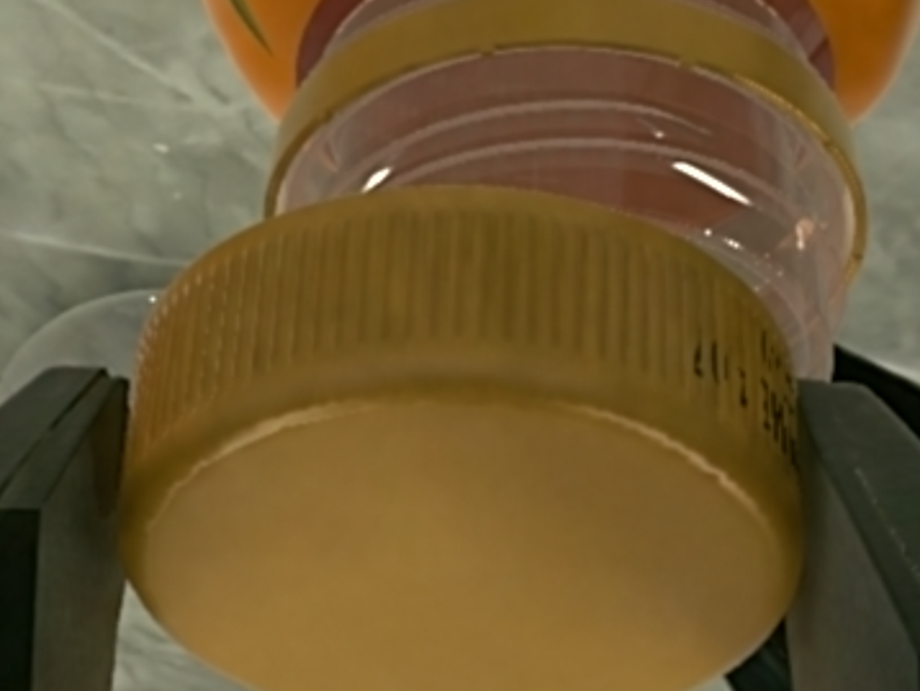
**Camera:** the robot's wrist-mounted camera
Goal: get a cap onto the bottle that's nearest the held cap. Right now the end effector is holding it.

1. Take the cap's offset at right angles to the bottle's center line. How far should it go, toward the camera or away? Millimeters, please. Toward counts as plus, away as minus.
-4 mm

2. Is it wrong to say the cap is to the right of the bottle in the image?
Yes
